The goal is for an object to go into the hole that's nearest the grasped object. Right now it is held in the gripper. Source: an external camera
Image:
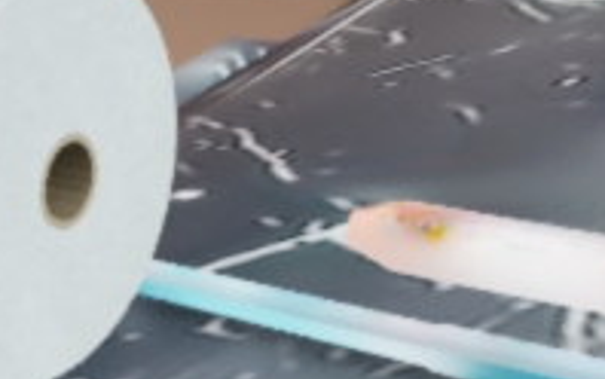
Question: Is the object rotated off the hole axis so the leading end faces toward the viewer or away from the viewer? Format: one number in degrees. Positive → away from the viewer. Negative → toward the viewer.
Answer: 1
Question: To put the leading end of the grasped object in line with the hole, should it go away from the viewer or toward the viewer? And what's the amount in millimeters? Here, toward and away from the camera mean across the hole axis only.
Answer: 4 mm toward
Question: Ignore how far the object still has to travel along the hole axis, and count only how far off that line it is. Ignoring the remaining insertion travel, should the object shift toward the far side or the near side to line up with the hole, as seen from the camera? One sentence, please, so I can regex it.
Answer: It should shift toward the near side.
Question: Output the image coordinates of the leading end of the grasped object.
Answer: (354,227)
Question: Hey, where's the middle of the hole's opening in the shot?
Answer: (69,182)
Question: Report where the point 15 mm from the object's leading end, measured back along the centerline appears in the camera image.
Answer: (506,255)
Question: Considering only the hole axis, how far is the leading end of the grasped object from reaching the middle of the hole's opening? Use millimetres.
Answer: 34 mm
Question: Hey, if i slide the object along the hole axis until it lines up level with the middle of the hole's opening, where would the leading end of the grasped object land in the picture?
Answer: (87,178)
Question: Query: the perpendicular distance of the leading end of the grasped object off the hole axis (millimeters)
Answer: 4
